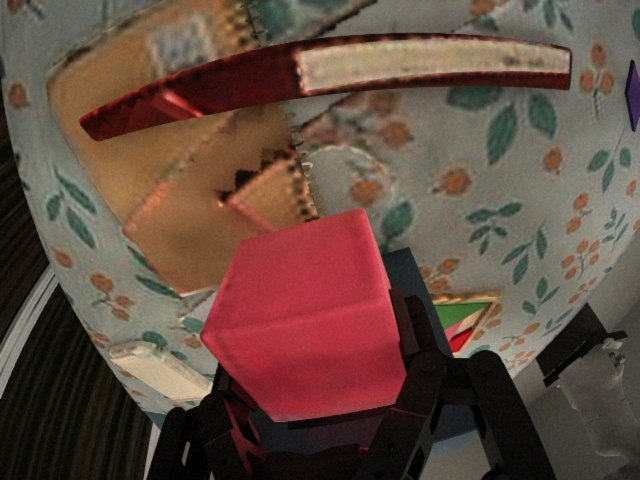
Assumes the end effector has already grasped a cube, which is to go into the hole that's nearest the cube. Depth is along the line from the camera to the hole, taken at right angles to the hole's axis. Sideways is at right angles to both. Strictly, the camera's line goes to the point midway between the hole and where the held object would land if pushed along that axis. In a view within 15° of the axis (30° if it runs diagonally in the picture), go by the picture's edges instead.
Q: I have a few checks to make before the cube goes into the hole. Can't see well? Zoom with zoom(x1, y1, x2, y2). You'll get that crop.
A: zoom(260, 170, 570, 480)
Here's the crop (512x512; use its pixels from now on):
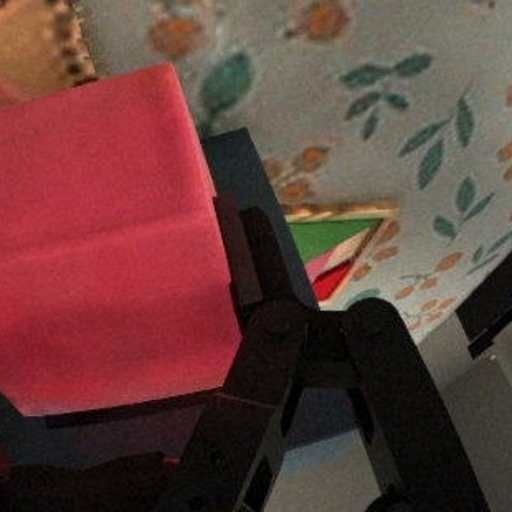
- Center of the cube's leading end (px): (135, 311)
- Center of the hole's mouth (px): (132, 330)
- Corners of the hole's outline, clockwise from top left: (43, 275), (206, 236), (246, 393), (45, 430)
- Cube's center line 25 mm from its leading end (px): (112, 263)
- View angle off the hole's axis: 29°
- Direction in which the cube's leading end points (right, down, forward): [0.31, 0.83, 0.47]
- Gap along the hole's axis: 0.0305 m
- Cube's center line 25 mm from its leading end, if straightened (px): (115, 273)
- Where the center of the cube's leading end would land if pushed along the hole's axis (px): (153, 346)
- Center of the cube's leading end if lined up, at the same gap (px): (112, 293)
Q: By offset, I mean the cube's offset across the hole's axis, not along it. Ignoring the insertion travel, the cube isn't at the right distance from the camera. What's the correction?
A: Move it farther from the camera.
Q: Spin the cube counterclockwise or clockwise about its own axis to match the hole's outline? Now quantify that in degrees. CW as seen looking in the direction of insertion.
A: 2° counterclockwise
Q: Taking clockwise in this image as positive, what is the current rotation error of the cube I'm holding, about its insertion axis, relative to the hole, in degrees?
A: +2°
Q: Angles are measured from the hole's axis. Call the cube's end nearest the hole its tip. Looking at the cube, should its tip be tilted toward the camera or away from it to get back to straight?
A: away
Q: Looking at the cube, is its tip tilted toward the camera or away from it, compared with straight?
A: toward
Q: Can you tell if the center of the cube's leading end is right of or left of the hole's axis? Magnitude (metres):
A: 0.0040 m right
